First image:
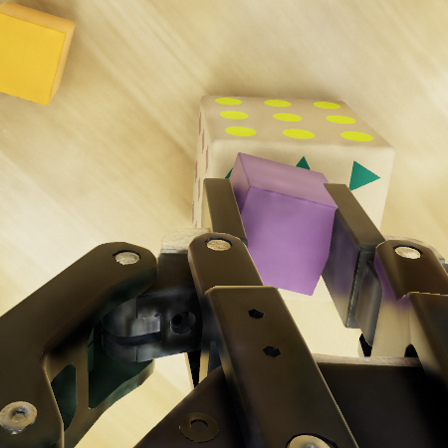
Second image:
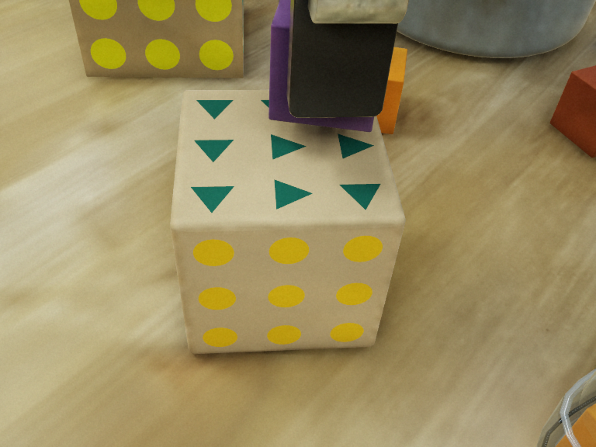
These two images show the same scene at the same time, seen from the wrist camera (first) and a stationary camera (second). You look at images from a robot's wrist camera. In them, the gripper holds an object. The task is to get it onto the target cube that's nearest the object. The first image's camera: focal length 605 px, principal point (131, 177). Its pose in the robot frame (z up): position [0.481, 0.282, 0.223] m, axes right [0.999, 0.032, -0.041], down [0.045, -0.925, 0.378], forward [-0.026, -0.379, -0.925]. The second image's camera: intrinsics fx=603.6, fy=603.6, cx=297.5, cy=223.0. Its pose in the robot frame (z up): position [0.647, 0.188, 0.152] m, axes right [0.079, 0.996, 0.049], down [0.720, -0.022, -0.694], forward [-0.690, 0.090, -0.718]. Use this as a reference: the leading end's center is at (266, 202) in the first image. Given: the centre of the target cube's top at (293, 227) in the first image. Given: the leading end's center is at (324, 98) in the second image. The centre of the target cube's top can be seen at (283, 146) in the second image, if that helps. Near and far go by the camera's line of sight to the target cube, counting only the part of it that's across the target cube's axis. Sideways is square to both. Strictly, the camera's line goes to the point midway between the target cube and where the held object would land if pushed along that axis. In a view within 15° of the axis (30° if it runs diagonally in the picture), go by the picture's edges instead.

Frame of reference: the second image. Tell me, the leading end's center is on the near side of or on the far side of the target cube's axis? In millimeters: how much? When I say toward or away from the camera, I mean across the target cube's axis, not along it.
Far side, 12.0 mm
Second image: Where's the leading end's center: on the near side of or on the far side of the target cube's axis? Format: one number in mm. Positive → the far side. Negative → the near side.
+12.0
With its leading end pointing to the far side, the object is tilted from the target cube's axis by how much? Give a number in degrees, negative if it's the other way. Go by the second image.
-1
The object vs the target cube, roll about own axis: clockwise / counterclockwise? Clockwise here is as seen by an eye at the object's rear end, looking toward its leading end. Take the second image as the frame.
Clockwise
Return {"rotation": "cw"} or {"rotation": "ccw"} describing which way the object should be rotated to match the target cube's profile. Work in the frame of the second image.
{"rotation": "ccw"}
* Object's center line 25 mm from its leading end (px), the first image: (281, 243)
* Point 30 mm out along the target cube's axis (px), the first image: (316, 279)
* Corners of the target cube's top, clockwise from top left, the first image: (213, 141), (398, 149), (365, 305), (199, 297)
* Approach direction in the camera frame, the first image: [0.04, -0.38, 0.93]
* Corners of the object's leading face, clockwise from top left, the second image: (283, 67), (376, 78), (371, 133), (268, 120)
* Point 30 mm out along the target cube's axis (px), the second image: (287, 38)
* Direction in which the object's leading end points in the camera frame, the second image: [-0.05, 0.70, 0.71]
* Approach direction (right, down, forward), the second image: [-0.05, 0.69, 0.72]
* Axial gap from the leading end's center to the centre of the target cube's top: 7.2 mm
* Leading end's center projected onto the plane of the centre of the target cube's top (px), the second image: (322, 120)
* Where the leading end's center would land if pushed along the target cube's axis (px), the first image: (262, 192)
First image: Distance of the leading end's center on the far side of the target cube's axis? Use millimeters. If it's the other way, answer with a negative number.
-14.9
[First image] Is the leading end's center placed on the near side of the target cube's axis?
Yes
